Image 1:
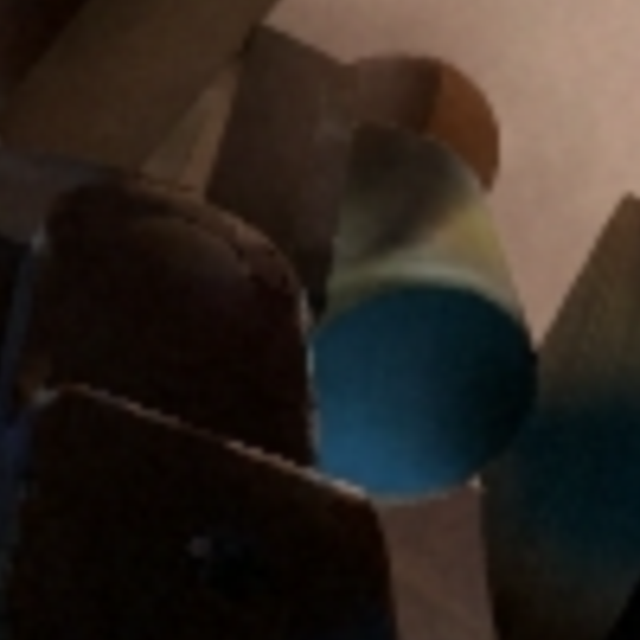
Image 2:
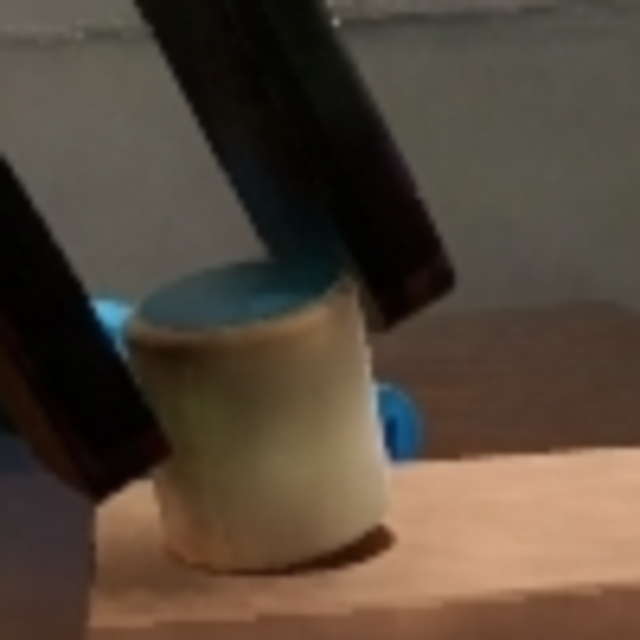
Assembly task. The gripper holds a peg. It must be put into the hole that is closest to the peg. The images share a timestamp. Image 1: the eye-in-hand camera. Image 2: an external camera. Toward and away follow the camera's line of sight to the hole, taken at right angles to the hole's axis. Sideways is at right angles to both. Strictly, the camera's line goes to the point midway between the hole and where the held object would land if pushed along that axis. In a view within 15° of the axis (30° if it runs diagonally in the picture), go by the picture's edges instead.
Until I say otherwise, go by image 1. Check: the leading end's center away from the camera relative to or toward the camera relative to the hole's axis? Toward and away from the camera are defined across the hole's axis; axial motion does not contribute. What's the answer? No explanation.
Away
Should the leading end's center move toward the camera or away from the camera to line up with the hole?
Toward
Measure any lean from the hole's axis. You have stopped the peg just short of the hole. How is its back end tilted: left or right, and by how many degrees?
Left, 11°
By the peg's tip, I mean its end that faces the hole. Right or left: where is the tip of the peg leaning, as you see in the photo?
right
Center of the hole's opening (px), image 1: (374, 174)
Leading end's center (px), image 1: (357, 229)
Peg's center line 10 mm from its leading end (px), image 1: (378, 316)
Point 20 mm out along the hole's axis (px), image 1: (485, 338)
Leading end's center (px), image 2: (280, 520)
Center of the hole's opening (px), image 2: (278, 542)
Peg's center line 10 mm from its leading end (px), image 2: (256, 403)
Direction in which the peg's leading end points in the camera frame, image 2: [0.25, 0.92, 0.29]
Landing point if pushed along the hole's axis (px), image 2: (281, 553)
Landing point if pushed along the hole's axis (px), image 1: (344, 209)
